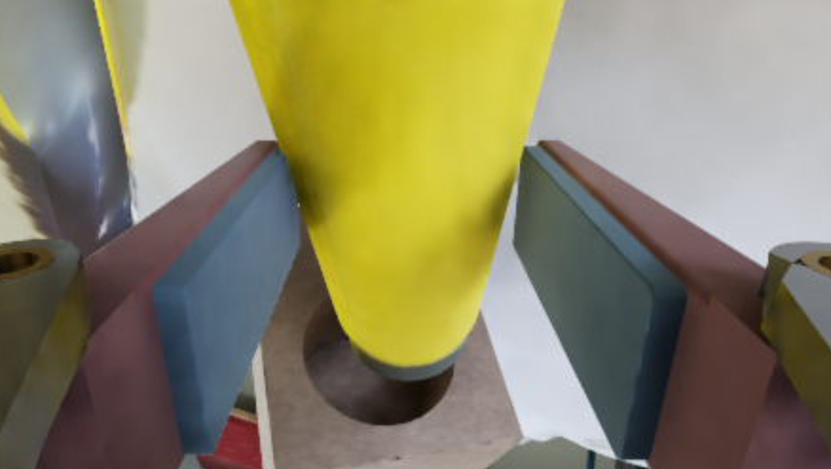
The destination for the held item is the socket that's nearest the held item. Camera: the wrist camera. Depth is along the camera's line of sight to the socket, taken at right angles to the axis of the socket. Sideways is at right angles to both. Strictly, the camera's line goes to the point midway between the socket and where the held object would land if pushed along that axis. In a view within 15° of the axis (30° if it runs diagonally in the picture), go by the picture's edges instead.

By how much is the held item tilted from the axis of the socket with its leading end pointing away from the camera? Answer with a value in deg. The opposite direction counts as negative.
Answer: -1

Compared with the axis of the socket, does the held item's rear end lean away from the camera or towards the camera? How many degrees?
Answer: 1 degree away

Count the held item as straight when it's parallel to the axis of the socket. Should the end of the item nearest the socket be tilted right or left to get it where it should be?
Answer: left

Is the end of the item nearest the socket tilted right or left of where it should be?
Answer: right

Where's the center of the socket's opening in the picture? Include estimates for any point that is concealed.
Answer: [380, 349]

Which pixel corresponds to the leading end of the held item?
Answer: [408, 328]

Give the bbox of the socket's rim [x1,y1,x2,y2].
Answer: [302, 283, 454, 425]

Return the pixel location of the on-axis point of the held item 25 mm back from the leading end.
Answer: [406, 267]

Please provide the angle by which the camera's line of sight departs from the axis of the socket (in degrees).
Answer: 28

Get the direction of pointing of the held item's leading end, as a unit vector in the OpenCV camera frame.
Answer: [0.05, 0.65, 0.75]

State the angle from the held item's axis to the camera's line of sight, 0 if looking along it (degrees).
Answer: 35

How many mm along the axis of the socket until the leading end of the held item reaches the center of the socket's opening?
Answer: 15 mm

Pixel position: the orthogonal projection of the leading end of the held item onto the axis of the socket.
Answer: [390, 325]
